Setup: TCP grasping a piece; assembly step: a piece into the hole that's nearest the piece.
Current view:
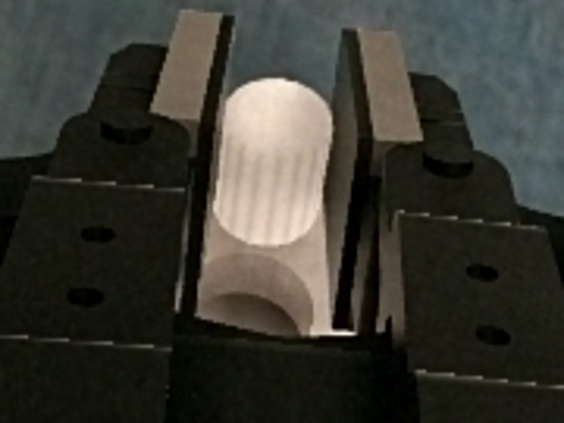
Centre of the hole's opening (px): x=247, y=309
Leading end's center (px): x=264, y=210
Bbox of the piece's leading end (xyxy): [212, 171, 316, 251]
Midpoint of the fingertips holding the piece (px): x=279, y=116
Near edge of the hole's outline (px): x=236, y=369
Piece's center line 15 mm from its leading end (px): x=276, y=130
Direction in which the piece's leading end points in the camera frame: [-0.14, 0.72, 0.68]
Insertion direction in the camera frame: [-0.15, 0.64, 0.76]
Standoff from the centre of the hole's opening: 19 mm
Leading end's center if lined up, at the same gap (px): x=261, y=235
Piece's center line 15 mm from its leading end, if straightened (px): x=277, y=142
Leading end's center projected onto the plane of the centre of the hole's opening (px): x=250, y=286
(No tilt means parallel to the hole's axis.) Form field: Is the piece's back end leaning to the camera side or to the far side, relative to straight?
The back end leans 7° to the far side.
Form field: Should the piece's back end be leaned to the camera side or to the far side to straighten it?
The back end should be leaned 7° to the camera side.
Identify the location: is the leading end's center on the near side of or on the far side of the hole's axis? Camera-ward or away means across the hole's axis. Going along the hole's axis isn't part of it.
Far side
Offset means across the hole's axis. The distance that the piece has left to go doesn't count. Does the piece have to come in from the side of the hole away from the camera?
Yes
